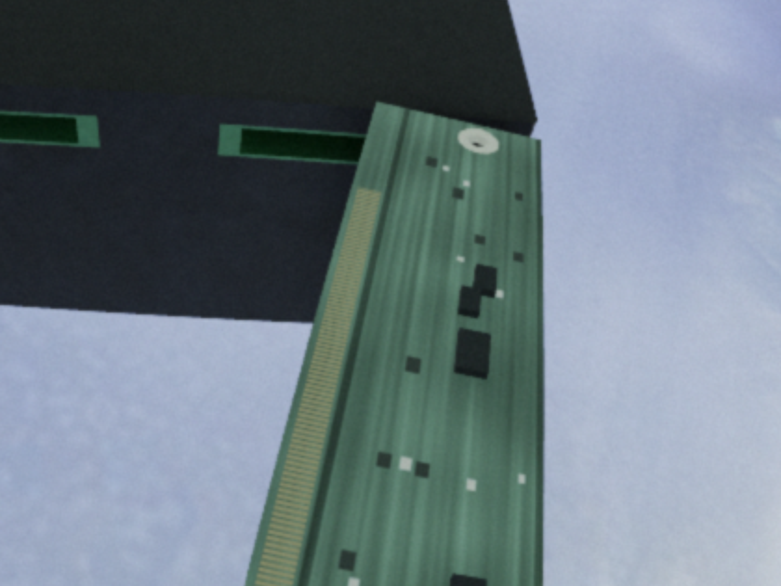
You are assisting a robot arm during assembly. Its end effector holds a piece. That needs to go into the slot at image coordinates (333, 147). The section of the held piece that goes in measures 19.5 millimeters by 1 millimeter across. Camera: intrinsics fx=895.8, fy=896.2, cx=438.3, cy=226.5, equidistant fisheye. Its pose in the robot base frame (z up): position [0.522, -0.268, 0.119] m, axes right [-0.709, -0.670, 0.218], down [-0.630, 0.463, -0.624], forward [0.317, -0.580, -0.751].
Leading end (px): (458, 124)
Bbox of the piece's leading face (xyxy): [375, 101, 541, 147]
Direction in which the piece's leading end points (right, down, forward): [0.08, -0.60, 0.80]
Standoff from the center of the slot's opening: 3.6 mm
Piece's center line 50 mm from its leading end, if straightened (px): (522, 551)
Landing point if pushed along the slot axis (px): (455, 102)

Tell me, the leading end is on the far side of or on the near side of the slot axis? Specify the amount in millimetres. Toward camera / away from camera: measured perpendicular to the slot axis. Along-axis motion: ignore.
Near side, 5.8 mm

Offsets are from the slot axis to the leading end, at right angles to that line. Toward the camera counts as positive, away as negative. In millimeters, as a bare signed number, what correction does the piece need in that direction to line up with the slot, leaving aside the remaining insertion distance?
-5.8

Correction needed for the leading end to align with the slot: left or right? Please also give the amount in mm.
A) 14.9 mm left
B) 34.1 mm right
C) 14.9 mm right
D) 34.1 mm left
A

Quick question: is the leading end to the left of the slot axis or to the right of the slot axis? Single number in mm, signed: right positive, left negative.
14.9

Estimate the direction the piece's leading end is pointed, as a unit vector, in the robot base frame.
[0.57, -0.80, -0.21]

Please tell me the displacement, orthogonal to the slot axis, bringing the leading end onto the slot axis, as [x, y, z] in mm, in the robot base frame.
[8.6, 9.9, -9.3]

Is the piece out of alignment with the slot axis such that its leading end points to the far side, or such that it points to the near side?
Far side

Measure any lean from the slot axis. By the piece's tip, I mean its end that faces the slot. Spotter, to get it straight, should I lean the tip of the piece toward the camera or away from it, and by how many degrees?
Toward the camera, 15°
